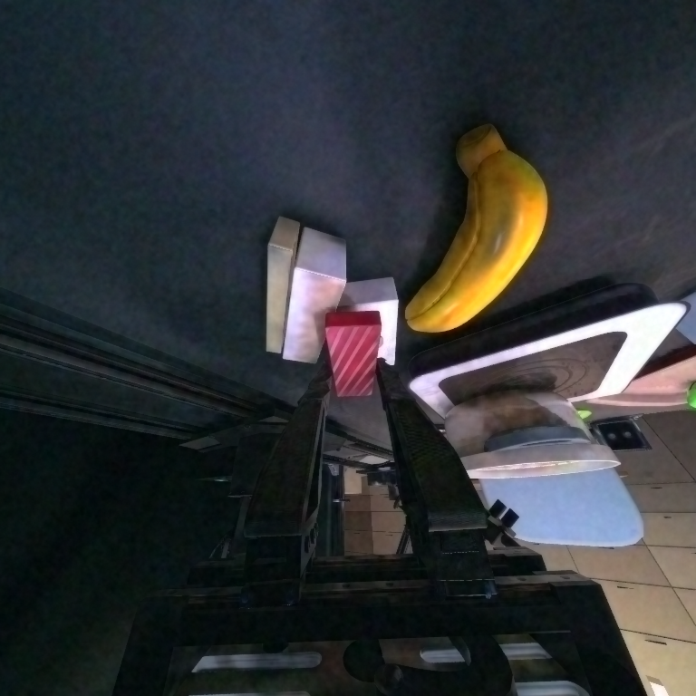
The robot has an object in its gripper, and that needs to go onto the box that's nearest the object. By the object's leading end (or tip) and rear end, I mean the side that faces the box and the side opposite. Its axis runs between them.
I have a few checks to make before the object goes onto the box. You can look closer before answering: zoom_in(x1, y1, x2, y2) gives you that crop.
zoom_in(310, 300, 430, 420)
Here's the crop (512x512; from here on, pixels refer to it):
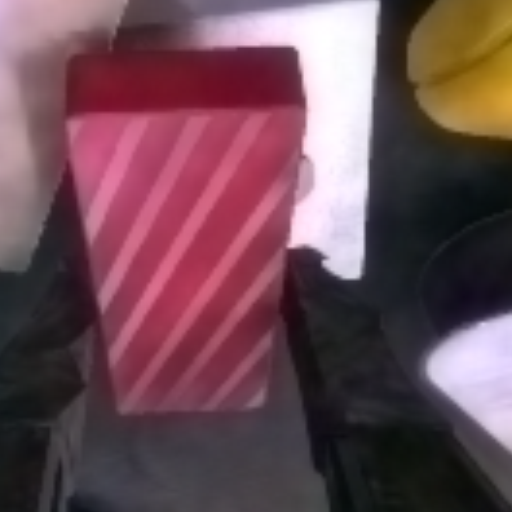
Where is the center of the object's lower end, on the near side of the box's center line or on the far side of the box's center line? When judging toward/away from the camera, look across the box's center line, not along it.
near side
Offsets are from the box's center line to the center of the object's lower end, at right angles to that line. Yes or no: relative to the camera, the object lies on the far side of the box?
No
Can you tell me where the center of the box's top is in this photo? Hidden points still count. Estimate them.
(255, 183)
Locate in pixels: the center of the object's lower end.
(185, 241)
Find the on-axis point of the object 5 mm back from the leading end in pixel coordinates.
(187, 272)
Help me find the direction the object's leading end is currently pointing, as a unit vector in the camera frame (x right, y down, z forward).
[-0.03, -0.81, 0.58]
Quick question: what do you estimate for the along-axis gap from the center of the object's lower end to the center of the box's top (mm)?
17.6 mm
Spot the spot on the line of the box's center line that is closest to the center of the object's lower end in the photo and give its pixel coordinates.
(264, 278)
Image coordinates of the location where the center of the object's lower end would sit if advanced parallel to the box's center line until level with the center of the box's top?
(182, 144)
